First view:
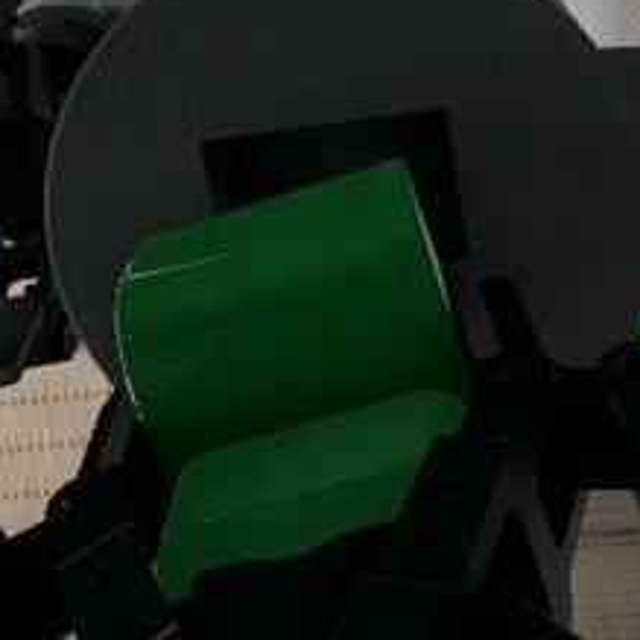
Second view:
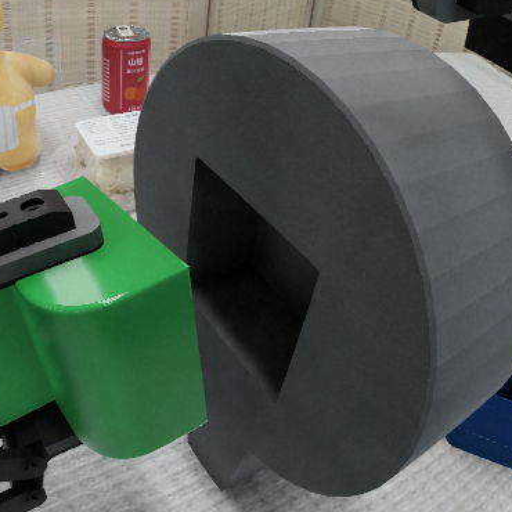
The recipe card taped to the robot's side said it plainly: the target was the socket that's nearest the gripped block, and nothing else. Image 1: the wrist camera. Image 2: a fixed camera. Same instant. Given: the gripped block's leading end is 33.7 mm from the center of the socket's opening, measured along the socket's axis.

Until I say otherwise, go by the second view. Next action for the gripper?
Tilt the gripped block's rear end 6° toward the top of the picture, pivoting on its leading end. Roll it 9° clockwise, as seen from its rear end. Move the gripped block 0.0061 m toward the bottom of the picture. Then guide it straight in.
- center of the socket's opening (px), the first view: [340, 240]
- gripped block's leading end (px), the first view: [314, 325]
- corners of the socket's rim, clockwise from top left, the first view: [198, 141], [446, 107], [481, 338], [246, 360]
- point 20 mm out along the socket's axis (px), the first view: [333, 277]
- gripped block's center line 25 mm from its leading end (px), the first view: [309, 382]
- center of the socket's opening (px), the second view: [237, 282]
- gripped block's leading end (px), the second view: [142, 298]
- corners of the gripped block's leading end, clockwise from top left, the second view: [81, 174], [189, 265], [207, 423], [115, 317]
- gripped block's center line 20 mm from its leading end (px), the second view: [86, 325]
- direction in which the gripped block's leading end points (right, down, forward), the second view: [0.82, -0.40, 0.41]
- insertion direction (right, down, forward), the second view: [0.85, -0.30, 0.43]
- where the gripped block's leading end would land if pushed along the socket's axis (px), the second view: [231, 266]
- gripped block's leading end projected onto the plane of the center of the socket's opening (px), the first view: [328, 257]
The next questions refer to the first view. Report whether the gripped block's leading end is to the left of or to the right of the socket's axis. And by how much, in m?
0.0023 m left
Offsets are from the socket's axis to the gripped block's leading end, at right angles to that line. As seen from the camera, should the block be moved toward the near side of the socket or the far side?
near
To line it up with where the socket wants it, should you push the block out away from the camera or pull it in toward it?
Pull in
